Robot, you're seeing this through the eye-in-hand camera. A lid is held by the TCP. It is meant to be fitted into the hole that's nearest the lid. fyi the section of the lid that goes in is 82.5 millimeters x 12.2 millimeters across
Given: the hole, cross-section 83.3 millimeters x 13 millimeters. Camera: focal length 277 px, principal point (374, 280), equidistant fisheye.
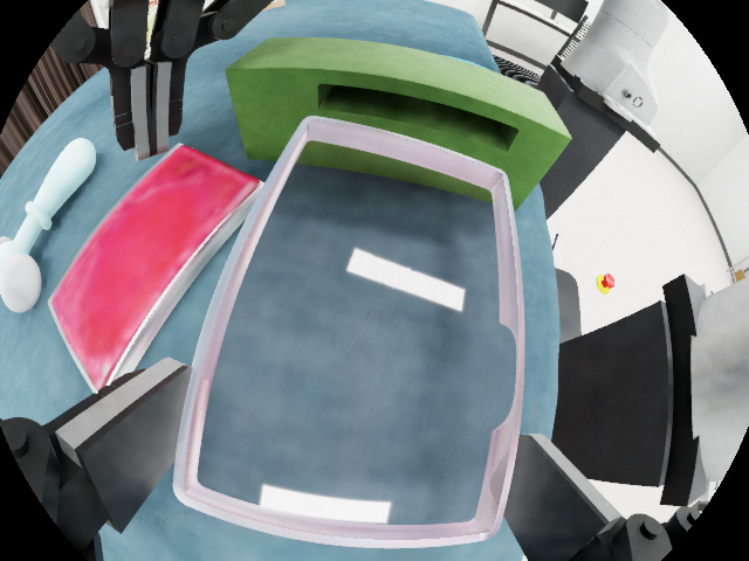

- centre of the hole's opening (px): (419, 112)
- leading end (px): (408, 147)
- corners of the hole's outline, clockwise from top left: (317, 83), (520, 129), (507, 151), (318, 109)
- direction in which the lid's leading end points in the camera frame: [0.17, -0.89, 0.41]
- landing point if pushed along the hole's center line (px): (410, 129)

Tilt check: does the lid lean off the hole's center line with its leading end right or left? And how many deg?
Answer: 1 degree right

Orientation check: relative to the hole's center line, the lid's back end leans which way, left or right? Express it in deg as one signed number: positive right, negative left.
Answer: -1

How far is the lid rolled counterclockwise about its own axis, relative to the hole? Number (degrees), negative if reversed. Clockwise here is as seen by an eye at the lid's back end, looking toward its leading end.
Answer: -4

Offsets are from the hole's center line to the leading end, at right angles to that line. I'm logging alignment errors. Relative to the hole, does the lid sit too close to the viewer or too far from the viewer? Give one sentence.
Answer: It sits too far from the viewer.

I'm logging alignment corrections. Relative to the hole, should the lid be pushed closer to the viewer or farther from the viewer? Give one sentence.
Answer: It should be pushed closer to the viewer.

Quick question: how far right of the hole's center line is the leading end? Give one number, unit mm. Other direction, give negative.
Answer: -3
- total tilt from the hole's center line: 1 degree
